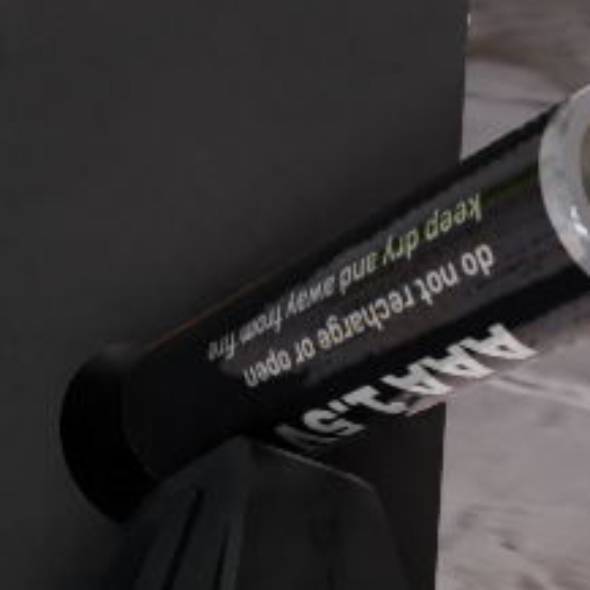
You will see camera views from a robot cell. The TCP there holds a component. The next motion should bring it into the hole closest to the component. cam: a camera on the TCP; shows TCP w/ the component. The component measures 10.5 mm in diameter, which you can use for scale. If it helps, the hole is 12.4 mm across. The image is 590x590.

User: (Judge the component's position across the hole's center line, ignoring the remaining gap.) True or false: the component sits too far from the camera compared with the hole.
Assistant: True
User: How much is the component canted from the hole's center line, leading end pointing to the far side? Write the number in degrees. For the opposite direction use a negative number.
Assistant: +0.4
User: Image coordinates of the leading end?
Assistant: [182, 422]
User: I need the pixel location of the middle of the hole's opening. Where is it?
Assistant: [148, 436]
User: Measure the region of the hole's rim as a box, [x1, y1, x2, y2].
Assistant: [59, 342, 232, 532]
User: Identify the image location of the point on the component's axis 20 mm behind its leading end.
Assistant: [355, 334]
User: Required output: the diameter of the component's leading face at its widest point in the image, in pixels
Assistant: 157
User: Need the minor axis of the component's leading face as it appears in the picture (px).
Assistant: 132
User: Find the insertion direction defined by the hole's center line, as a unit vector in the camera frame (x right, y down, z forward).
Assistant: [-0.51, 0.27, 0.82]
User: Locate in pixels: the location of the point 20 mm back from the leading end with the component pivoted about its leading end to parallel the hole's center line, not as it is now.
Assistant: [359, 339]
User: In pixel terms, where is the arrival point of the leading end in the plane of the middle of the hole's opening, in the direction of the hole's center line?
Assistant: [168, 429]
